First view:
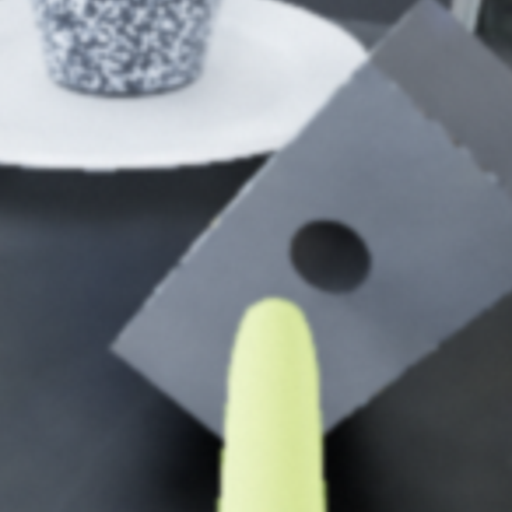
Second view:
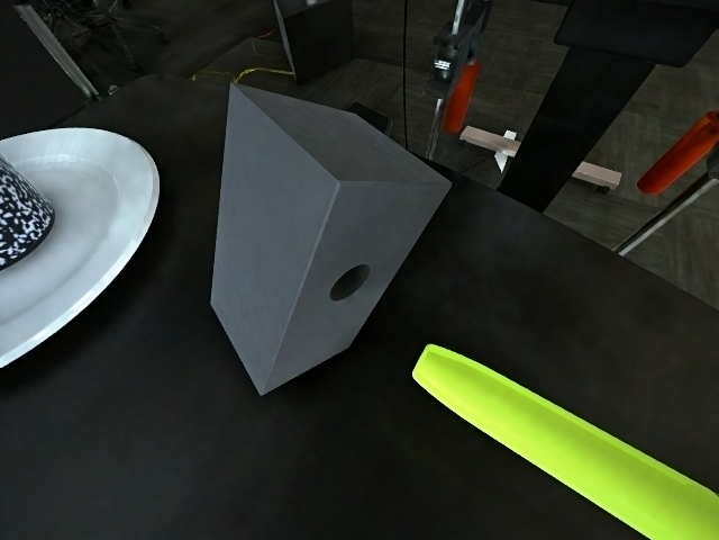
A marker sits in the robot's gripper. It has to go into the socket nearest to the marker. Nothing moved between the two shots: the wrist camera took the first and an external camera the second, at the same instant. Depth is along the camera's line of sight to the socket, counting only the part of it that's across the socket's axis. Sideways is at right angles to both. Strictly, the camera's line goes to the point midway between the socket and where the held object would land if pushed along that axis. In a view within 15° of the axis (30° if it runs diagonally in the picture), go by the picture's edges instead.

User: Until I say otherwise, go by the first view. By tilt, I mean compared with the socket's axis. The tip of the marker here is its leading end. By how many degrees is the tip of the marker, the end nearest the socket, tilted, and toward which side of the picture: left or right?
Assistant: 17° to the left
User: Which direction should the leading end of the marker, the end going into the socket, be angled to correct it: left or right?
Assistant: right
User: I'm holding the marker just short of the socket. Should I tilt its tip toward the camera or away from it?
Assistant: Toward the camera.
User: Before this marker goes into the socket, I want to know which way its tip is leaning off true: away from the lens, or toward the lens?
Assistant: Away from the lens
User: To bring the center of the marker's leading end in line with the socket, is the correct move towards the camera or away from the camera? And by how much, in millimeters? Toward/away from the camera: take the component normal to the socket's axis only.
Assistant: away, 3.9 mm
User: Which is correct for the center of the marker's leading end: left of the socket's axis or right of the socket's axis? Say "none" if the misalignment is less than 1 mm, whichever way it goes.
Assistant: left
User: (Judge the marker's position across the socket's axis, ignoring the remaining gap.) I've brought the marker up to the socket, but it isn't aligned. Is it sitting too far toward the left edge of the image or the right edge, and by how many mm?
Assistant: The left edge, 2.0 mm
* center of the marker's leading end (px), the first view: (274, 321)
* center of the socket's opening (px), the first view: (330, 257)
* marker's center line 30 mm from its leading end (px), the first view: (272, 453)
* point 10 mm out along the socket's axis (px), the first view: (312, 285)
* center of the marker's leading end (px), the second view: (419, 359)
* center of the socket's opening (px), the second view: (350, 283)
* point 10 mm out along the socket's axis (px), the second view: (372, 308)
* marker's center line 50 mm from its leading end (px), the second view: (684, 517)
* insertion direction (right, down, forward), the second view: [-0.61, -0.67, 0.42]
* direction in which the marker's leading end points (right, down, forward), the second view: [-0.83, -0.43, 0.35]
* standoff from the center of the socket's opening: 28.2 mm
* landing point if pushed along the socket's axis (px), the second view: (347, 277)
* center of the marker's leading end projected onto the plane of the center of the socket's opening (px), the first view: (329, 235)
